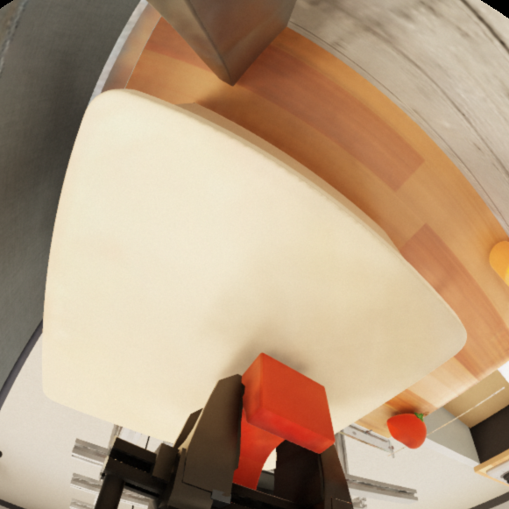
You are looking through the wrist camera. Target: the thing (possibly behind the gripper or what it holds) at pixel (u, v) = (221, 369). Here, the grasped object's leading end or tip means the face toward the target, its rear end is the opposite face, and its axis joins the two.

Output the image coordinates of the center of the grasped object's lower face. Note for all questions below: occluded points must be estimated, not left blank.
[251, 414]
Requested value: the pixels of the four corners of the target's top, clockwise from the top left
[95, 81], [478, 341], [269, 472], [37, 396]
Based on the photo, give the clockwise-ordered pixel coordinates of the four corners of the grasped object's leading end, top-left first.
[261, 350], [325, 385], [244, 459], [190, 438]
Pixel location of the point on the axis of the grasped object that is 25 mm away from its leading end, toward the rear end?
[249, 463]
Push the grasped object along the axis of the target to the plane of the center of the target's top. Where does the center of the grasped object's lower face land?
[252, 397]
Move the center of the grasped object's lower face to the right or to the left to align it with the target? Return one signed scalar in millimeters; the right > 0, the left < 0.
-13.8
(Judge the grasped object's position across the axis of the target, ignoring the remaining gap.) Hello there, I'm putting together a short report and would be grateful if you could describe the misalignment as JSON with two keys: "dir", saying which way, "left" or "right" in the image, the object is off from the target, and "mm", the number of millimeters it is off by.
{"dir": "right", "mm": 13.8}
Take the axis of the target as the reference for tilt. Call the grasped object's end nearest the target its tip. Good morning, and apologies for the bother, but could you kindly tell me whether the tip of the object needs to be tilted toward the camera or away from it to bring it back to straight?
Toward
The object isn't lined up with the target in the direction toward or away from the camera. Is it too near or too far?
Too far
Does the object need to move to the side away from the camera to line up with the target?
No
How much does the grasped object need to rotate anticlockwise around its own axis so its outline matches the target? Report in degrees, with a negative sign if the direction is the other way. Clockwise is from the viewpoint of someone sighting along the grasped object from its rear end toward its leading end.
-0.1
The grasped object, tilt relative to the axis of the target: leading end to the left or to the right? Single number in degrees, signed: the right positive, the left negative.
0.8
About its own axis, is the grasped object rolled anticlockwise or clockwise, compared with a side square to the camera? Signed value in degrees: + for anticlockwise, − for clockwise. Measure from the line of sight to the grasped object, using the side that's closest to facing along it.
-31.1
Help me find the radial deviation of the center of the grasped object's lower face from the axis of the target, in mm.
22.5 mm
